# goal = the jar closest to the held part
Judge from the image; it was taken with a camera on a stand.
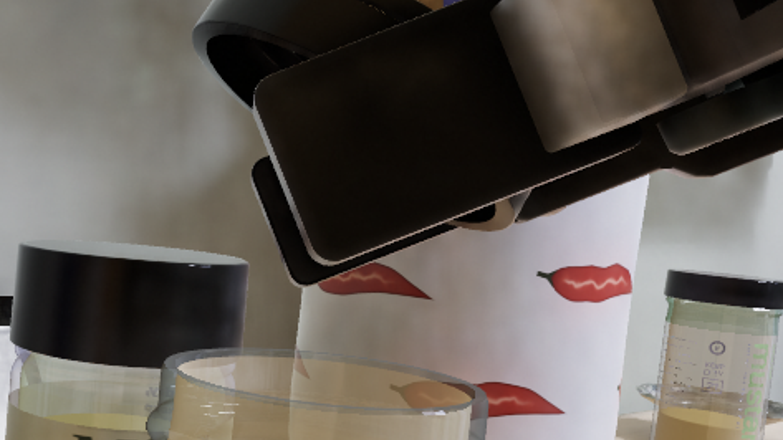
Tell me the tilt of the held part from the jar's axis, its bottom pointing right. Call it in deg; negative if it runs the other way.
-25.5

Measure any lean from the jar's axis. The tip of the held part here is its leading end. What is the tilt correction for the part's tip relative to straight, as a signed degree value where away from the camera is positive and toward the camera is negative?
+12.1°

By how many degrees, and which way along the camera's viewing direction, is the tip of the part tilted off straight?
12.1° toward the camera
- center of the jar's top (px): (323, 374)
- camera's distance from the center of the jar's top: 14.6 cm
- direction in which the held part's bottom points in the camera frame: [-0.53, 0.85, -0.06]
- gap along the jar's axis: 33.3 mm
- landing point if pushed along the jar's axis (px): (321, 374)
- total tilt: 28.0°
